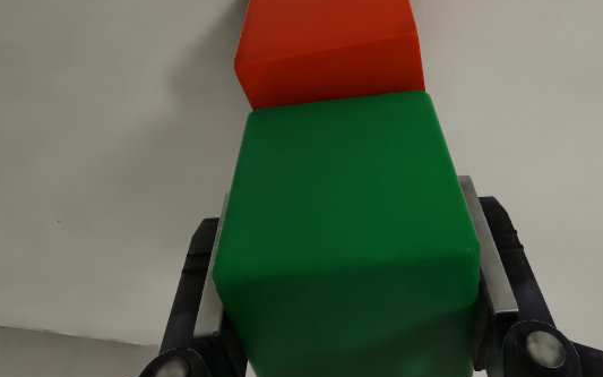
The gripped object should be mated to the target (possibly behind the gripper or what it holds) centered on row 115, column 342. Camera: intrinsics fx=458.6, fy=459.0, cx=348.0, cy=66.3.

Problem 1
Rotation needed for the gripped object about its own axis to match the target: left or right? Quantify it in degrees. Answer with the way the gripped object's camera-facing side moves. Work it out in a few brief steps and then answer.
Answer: Across its leading end, its midline runs from [266, 174] to [430, 156]
Matched to the target, that would run from [268, 179] to [429, 150]
So it's rolled about 5° right
Answer: 5° left
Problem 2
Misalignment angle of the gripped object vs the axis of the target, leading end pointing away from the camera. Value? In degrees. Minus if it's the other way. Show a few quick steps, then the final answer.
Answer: If it were straight, the gripped object would be seen about 51° from end-on
It's seen about 44° from end-on
Its tail end leans 51 - 44 = 7° closer to the camera, so its leading end points farther from the camera
Answer: 7
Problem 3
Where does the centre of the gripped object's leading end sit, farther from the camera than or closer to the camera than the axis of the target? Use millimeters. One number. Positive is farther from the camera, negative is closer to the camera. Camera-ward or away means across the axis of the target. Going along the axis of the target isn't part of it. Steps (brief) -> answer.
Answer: Leading end at [347, 165], target at [342, 115]
Gap along the axis ≈ 6.4 mm
Pushed straight on, it lands at [347, 148]
Its miss has a component of 33.1 px farther from the camera
Scale that way ≈ 2.3 px/mm
Offset = 33.1 / 2.3 = 14.4 mm
Answer: 14.4
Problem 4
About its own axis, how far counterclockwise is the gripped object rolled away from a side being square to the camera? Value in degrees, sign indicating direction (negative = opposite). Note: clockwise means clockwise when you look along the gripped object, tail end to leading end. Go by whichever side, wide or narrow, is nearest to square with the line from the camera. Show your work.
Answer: Across its leading end, its midline runs from [266, 174] to [430, 156]
Square to the camera, that would run from [265, 169] to [430, 160]
So it's rolled about 4° counterclockwise
Answer: 4
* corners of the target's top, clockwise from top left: [230, 66], [419, 31], [435, 156], [284, 179]
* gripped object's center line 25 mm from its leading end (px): [351, 236]
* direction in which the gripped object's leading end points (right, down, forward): [-0.04, -0.53, 0.85]
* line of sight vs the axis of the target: 45°
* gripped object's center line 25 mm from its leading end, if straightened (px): [351, 243]
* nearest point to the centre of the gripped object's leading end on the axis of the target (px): [343, 132]
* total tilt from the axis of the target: 7°
